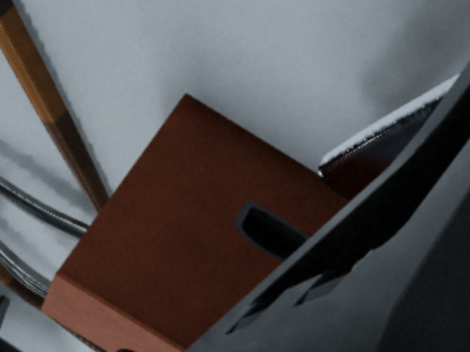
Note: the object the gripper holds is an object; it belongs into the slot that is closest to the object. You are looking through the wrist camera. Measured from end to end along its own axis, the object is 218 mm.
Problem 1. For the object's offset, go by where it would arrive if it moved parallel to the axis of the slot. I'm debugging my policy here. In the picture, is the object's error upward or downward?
Upward
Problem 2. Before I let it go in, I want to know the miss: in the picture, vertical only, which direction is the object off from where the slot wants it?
Up
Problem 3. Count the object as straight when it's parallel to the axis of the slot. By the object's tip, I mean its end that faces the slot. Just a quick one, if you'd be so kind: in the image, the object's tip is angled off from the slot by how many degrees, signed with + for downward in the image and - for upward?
-5°
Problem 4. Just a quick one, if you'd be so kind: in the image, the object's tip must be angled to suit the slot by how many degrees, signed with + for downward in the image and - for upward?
+5°
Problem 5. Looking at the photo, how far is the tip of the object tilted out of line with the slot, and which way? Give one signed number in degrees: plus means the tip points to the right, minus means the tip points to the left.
-5°
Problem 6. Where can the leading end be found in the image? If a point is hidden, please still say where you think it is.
x=335, y=186
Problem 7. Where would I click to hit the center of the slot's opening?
x=273, y=235
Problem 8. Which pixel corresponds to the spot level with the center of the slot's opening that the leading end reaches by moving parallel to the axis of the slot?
x=290, y=235
